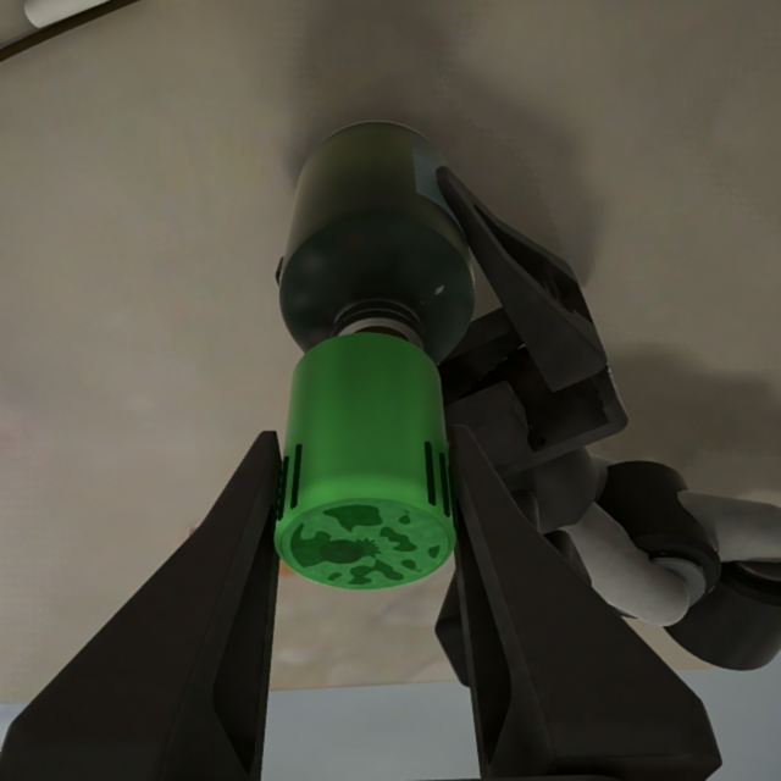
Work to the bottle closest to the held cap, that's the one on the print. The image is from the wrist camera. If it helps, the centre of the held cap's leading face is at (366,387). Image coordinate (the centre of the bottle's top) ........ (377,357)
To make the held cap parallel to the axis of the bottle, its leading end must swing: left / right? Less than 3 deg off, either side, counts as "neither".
neither

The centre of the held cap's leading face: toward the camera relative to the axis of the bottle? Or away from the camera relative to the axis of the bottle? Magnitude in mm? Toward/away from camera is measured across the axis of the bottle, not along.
Toward, 8.8 mm

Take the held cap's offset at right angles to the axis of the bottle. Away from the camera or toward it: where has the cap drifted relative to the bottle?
Toward it

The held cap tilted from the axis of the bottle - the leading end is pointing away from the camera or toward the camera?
Toward

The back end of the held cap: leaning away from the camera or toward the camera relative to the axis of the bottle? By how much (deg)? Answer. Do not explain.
Away, 5 deg
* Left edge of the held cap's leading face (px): (291,387)
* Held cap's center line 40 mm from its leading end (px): (365,526)
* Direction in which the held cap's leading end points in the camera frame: [-0.02, -0.72, 0.70]
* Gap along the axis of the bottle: 23.4 mm
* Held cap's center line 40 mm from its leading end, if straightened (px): (364,515)
